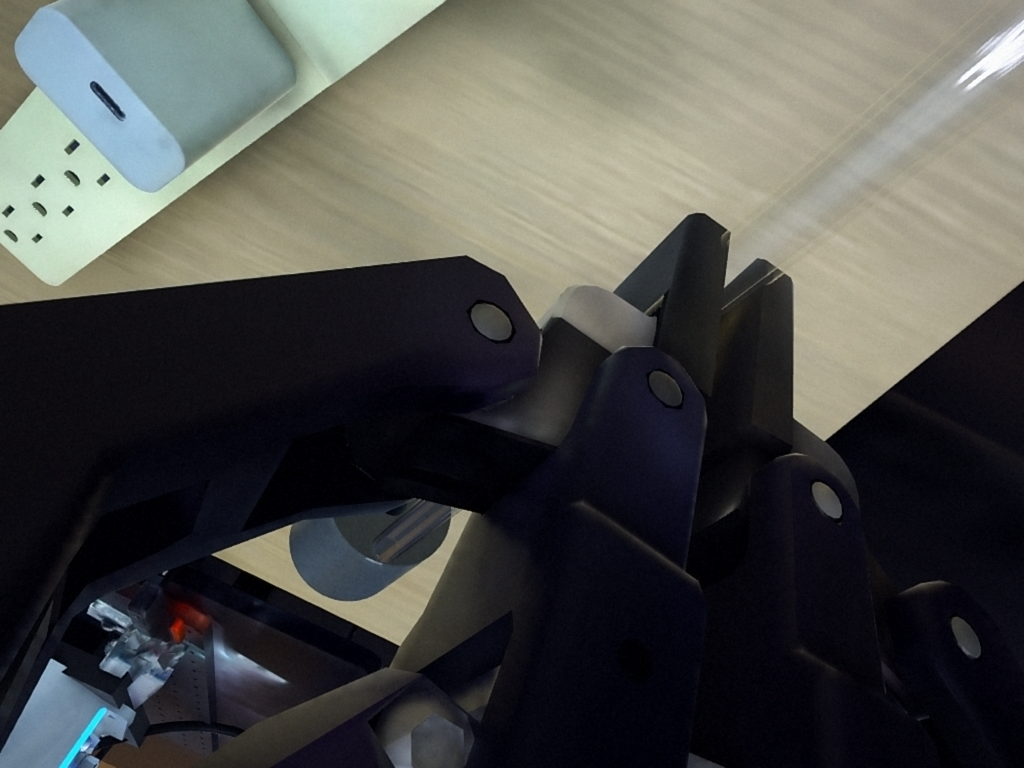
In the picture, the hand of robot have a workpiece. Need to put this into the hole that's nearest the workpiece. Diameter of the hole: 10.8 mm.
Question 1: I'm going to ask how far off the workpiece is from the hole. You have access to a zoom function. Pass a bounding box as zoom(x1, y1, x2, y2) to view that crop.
zoom(280, 440, 510, 670)
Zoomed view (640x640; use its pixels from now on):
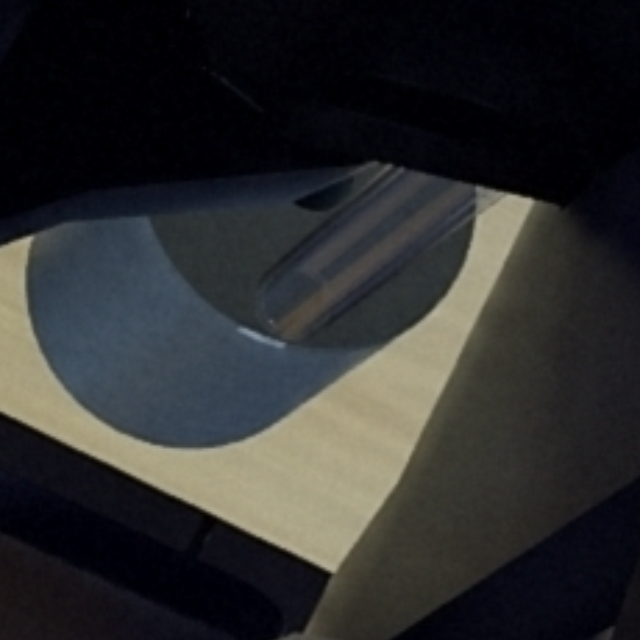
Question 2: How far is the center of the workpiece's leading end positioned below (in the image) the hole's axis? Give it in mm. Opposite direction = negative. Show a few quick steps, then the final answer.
Leading end at (293, 301), hole at (314, 169)
Gap along the axis ≈ 2.4 mm
Pushed straight in, it lands at (285, 307)
Its miss has a component of 141.1 px toward the bottom of the picture
Scale that way ≈ 7.76 px/mm
Offset = 141.1 / 7.76 = 18.2 mm
=> 18.2
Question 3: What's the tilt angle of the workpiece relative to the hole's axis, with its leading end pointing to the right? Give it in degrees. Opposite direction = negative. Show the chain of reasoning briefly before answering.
Leading end at (293, 301)
30 mm back along its center line: (376, 234)
If it were straight, that would be at (397, 216)
The difference has a component of 19.3 px to the left
At about 8.74 px/mm, that's 19.3 / 8.74 = 2.2 mm
Its tail end leans asin(2.2 / 30) = 4° that way, so its leading end points to the right
=> 4
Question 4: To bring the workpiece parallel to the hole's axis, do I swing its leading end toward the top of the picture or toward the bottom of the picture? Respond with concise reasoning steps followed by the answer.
Leading end at (293, 301)
30 mm back along its center line: (376, 234)
If it were straight, that would be at (397, 216)
The difference has a component of 21.7 px toward the bottom of the picture
At about 8.8 px/mm, that's 21.7 / 8.8 = 2.5 mm
Its tail end leans asin(2.5 / 30) = 5° that way, so its leading end points toward the top of the picture
=> down
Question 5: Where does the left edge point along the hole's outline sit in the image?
(273, 160)
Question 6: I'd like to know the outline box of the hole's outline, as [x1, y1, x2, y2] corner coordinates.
[273, 129, 353, 211]
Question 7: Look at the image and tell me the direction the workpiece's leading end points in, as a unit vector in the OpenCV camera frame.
[-0.44, 0.42, 0.79]
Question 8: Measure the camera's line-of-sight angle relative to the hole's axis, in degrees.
31°
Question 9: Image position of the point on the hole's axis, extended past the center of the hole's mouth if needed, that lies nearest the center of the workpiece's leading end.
(321, 163)
